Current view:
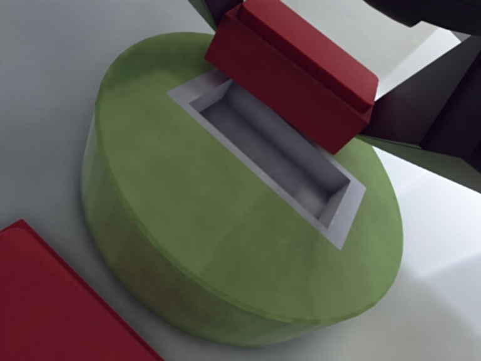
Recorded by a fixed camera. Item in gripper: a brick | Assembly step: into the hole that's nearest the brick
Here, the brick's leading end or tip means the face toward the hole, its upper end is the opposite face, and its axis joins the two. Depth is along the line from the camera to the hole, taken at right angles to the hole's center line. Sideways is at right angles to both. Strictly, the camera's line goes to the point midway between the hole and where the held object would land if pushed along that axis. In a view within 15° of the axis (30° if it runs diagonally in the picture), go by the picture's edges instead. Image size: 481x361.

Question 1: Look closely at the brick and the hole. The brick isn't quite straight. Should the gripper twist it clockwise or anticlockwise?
clockwise

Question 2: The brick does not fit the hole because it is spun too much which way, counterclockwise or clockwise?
counterclockwise

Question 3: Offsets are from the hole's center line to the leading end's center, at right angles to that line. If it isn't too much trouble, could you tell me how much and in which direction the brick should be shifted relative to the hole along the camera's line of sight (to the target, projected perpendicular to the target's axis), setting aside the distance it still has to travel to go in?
25.9 mm toward the camera

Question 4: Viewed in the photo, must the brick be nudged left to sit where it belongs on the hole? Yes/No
No
